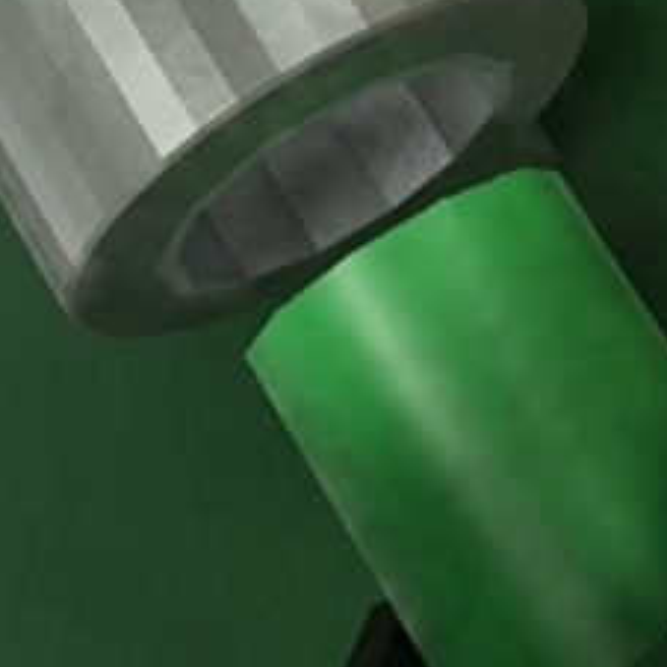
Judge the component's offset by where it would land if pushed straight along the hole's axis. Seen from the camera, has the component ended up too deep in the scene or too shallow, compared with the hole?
Too deep
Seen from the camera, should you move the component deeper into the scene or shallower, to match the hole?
Shallower
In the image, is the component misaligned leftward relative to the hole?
No
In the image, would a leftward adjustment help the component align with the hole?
Yes
